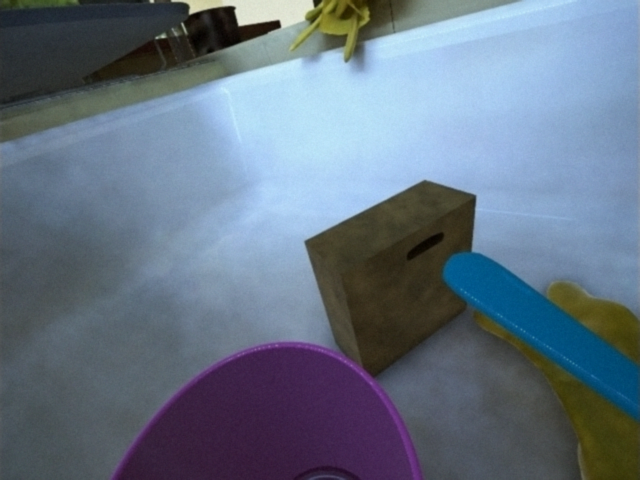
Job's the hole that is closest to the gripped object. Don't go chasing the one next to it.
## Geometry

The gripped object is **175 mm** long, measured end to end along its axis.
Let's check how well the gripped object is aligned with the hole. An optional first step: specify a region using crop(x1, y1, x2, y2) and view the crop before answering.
crop(320, 110, 640, 430)
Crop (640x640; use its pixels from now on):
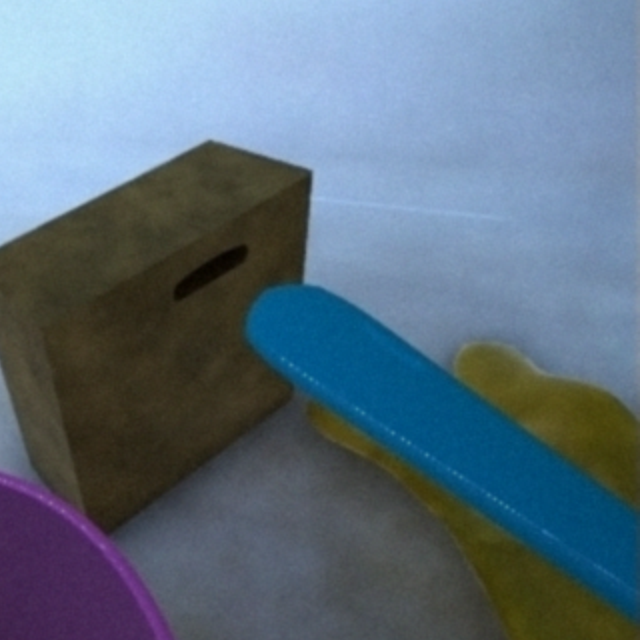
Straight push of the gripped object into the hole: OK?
Not yet. Tilt the gripped object's back end 7° up in the image and 5° toward the camera, pivoting on its leading end. Then push it straight in.
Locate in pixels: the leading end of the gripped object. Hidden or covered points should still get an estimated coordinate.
(263, 297)
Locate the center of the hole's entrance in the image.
(211, 270)
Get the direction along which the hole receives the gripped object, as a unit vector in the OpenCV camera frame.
[-0.49, -0.39, 0.78]
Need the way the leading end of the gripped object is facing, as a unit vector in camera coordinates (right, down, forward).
[-0.49, -0.52, 0.70]
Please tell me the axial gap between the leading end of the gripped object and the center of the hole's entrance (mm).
14.9 mm
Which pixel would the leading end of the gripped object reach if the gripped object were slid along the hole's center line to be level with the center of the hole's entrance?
(211, 269)
